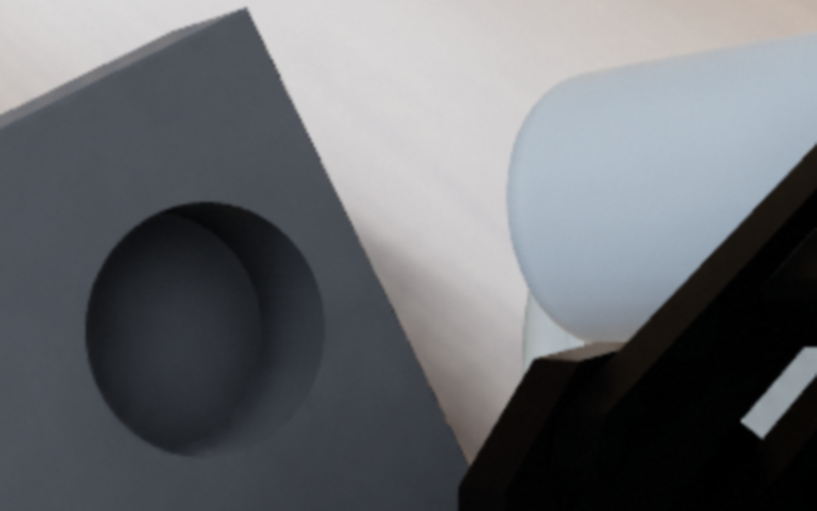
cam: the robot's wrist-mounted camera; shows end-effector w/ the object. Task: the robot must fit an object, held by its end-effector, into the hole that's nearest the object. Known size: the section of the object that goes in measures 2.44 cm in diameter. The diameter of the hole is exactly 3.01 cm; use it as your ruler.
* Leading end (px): [590, 211]
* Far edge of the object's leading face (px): [673, 208]
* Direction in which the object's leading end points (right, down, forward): [-0.80, 0.11, 0.59]
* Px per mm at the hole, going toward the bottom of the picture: 8.5
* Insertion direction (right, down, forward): [-0.59, 0.07, 0.81]
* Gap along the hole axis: 84 mm
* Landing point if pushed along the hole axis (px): [203, 255]
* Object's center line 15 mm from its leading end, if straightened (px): [690, 200]

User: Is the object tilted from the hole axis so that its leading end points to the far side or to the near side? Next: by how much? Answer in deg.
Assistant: Near side, 17°
